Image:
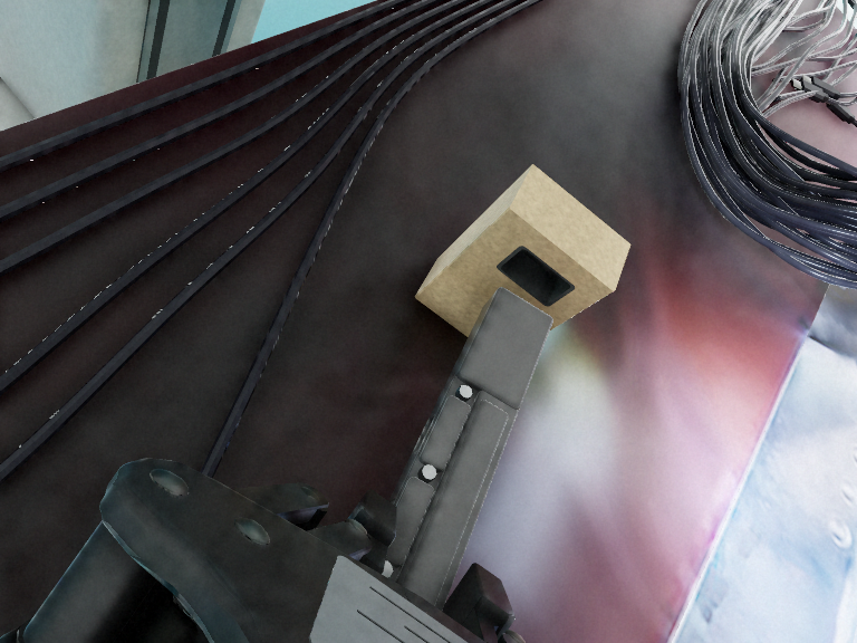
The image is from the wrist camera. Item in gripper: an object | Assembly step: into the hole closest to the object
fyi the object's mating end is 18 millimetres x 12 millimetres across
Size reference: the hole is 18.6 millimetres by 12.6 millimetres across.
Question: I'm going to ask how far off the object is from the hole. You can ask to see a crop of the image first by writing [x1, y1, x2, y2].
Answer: [310, 140, 650, 480]
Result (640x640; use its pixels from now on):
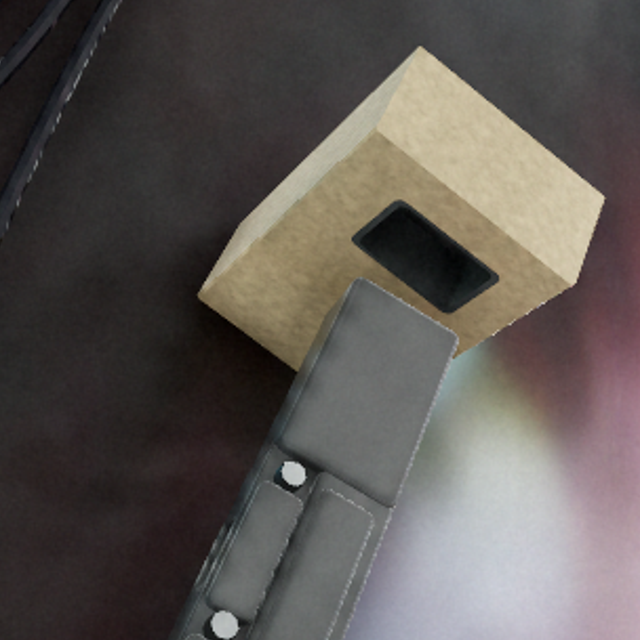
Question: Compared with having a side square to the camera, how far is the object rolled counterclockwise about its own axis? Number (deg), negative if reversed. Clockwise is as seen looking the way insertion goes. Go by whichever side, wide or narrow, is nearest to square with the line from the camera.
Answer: -13
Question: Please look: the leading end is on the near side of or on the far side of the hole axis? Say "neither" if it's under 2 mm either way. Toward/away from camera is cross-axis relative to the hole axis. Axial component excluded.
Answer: neither
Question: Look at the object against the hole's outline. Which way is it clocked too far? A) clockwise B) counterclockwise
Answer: B
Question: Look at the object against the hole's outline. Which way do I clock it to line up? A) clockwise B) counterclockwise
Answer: A
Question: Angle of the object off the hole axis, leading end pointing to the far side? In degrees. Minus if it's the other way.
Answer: +1
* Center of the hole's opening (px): (424, 258)
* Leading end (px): (393, 322)
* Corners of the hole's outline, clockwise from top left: (356, 241), (402, 203), (494, 276), (444, 310)
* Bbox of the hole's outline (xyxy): [356, 203, 494, 310]
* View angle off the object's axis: 49°
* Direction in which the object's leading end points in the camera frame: [0.38, -0.70, 0.60]
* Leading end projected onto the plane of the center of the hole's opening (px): (424, 254)
